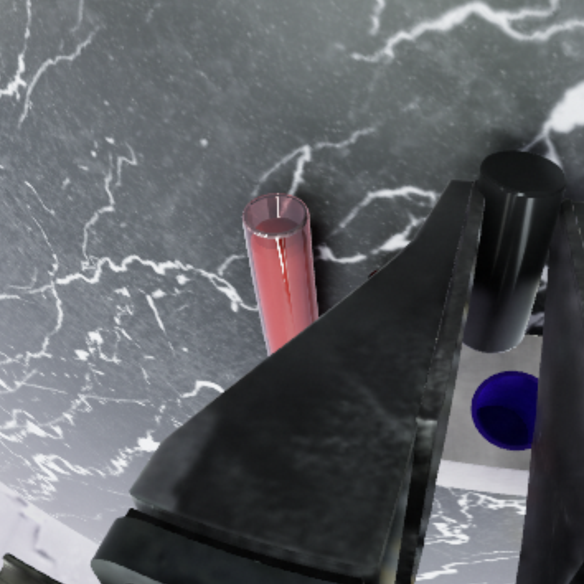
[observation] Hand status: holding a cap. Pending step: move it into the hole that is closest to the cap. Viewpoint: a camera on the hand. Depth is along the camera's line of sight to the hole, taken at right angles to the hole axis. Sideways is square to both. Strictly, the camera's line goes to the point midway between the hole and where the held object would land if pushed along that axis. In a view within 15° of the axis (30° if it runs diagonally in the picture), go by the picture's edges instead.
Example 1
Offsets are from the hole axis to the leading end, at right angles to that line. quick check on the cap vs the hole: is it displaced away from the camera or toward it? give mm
away from the camera, 5 mm

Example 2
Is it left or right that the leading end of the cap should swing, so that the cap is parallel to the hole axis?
Left

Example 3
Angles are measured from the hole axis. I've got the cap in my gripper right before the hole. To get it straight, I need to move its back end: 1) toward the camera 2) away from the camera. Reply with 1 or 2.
1

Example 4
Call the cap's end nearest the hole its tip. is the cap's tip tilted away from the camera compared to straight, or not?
no
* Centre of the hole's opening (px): (515, 409)
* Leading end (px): (487, 328)
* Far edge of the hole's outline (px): (531, 379)
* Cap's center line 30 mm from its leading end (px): (514, 214)
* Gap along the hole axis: 21 mm
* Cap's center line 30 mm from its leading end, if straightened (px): (518, 253)
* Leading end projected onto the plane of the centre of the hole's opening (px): (471, 364)
